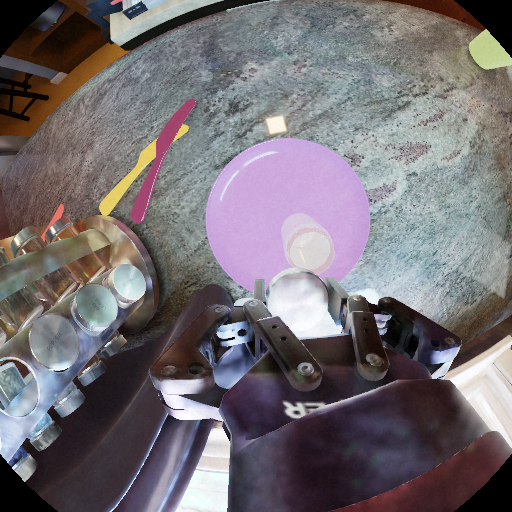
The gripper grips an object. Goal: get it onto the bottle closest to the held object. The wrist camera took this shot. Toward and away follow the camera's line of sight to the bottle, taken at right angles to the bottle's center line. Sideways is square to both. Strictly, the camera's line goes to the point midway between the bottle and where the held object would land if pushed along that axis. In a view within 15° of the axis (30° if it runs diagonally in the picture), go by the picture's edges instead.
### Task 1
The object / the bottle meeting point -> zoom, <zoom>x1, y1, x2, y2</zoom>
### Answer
<zoom>220, 200, 380, 360</zoom>
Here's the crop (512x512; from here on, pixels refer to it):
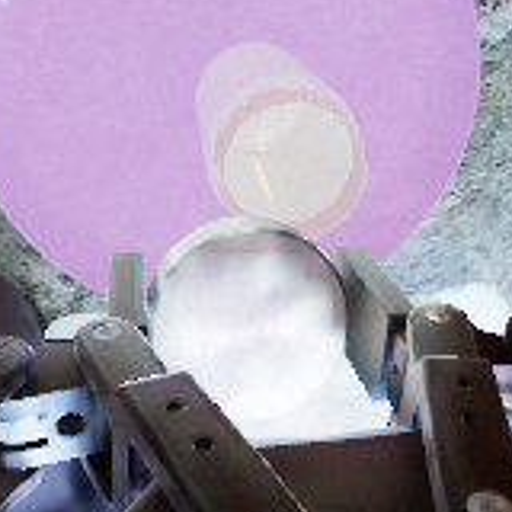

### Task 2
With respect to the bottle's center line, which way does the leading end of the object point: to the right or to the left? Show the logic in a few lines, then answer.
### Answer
Leading end at [241, 310]
10 mm back along its center line: [249, 324]
If it were straight, that would be at [245, 332]
The difference has a component of 5.9 px to the right
At about 4.59 px/mm, that's 5.9 / 4.59 = 1.3 mm
Its back end leans asin(1.3 / 10) = 7° that way, so its leading end points to the left
=> Left

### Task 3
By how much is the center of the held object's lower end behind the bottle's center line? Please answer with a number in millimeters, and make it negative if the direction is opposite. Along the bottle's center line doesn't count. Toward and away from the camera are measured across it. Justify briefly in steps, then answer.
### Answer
Leading end at [241, 310], bottle at [293, 172]
Gap along the axis ≈ 22.4 mm
Pushed straight on, it lands at [234, 269]
Its miss has a component of 73.4 px away from the viewer
Scale that way ≈ 3.65 px/mm
Offset = 73.4 / 3.65 = 20.1 mm
=> 20.1

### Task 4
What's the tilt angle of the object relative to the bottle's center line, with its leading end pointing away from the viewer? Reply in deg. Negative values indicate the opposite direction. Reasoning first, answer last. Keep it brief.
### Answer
If it were straight, the object would be seen about 29° from end-on
It's seen about 20° from end-on
Its back end leans 29 - 20 = 9° toward the viewer, so its leading end points away from the viewer
=> 9

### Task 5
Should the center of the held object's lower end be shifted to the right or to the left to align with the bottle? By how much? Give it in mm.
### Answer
22.0 mm right

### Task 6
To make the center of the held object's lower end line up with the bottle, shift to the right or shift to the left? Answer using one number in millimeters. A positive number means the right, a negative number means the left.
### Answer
22.0

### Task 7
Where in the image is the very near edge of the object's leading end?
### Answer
[209, 221]

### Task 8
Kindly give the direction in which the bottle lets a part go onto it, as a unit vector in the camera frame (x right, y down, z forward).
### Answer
[0.07, -0.31, 0.95]

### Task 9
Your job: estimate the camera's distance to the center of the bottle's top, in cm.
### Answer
17.8 cm

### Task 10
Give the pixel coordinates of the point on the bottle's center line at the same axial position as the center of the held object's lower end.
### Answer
[310, 202]
